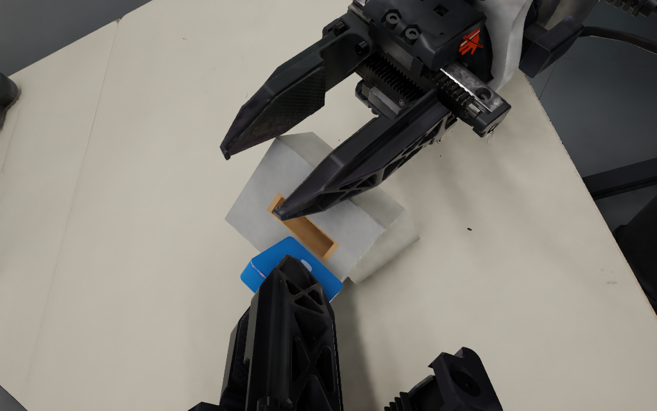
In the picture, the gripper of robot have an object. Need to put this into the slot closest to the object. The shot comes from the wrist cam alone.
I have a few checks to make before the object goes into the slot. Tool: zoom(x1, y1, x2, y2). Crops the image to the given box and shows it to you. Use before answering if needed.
zoom(240, 180, 420, 360)
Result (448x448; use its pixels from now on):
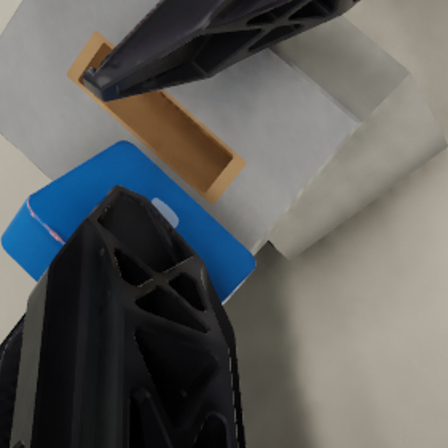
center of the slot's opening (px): (154, 117)
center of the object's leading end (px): (179, 214)
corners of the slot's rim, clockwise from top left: (103, 41), (234, 156), (204, 193), (77, 80)
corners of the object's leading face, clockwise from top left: (127, 136), (260, 260), (231, 293), (102, 171)
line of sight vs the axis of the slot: 30°
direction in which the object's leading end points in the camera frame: [0.42, -0.24, 0.87]
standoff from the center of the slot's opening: 14.0 mm
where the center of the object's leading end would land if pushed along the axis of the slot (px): (209, 189)
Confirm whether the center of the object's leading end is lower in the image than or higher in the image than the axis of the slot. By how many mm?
lower, 12.8 mm
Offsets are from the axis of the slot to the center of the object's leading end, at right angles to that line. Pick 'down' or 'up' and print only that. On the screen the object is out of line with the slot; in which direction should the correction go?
up
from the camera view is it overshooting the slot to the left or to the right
to the right
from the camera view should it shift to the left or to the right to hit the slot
to the left
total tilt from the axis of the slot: 4°
